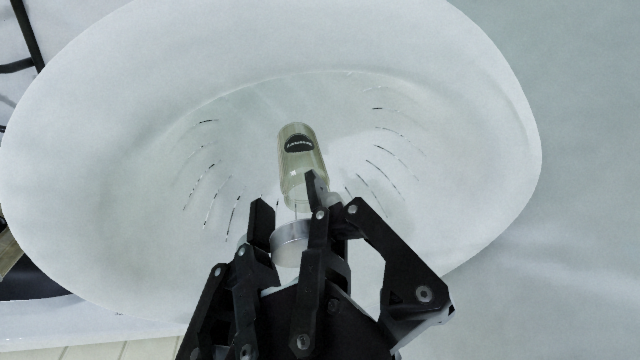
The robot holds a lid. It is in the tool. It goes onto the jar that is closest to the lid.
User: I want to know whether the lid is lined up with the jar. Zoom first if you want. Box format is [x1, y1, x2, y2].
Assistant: [230, 160, 350, 280]
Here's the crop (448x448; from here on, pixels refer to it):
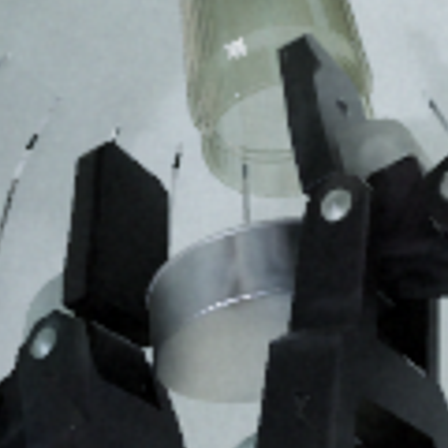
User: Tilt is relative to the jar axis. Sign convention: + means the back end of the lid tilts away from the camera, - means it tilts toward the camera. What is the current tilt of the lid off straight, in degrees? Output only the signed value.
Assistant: +4
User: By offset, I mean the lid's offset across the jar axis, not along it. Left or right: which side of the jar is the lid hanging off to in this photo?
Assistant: left
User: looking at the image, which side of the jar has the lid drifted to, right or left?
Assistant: left
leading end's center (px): [269, 283]
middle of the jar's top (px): [290, 142]
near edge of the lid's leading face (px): [255, 219]
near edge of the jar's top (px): [282, 78]
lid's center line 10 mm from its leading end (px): [277, 333]
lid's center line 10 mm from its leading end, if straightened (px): [276, 331]
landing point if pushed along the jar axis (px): [250, 149]
